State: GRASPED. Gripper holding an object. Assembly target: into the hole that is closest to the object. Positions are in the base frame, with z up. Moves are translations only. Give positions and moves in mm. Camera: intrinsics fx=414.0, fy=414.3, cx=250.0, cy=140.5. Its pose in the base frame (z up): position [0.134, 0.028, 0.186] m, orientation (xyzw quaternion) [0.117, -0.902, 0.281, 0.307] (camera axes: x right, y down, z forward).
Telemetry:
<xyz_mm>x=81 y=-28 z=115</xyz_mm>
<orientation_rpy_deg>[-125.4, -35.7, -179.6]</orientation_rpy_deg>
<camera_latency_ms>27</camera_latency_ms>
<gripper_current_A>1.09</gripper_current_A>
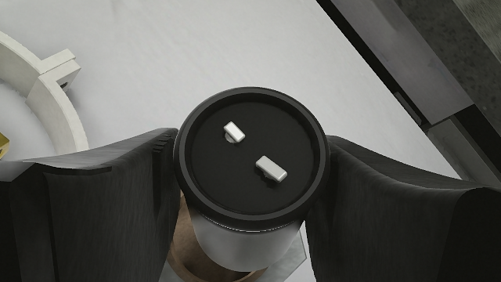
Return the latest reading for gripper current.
1.09 A
